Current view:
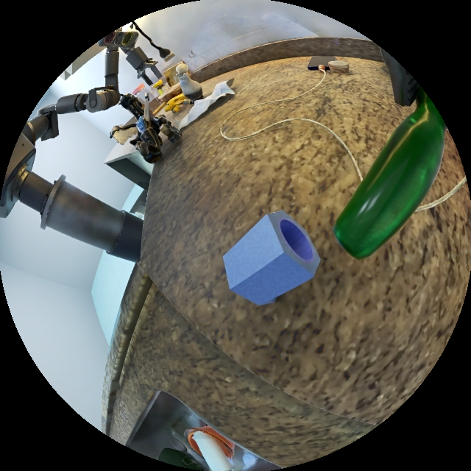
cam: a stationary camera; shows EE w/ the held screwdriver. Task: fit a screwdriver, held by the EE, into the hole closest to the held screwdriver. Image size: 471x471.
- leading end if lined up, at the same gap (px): (326, 215)
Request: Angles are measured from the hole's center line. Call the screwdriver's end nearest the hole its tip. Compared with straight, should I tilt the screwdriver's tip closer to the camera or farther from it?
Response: Farther from the camera.
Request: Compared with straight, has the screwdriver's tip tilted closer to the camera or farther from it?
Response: Closer to the camera.
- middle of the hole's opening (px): (297, 239)
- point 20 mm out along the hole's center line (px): (329, 213)
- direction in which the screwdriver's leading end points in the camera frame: [-0.51, 0.70, 0.50]
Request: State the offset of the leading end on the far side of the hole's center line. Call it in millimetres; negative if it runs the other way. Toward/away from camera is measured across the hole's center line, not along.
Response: -11.5
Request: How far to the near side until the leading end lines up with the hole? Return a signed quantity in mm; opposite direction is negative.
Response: -11.5
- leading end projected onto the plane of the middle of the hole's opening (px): (307, 272)
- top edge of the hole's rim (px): (283, 219)
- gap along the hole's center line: 18.6 mm
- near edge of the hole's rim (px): (287, 243)
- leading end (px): (344, 247)
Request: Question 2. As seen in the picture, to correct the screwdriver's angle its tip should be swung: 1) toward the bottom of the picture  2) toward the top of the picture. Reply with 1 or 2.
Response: 2
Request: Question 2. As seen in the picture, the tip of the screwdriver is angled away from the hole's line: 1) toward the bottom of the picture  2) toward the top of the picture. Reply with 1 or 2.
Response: 1
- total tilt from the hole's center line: 10 deg
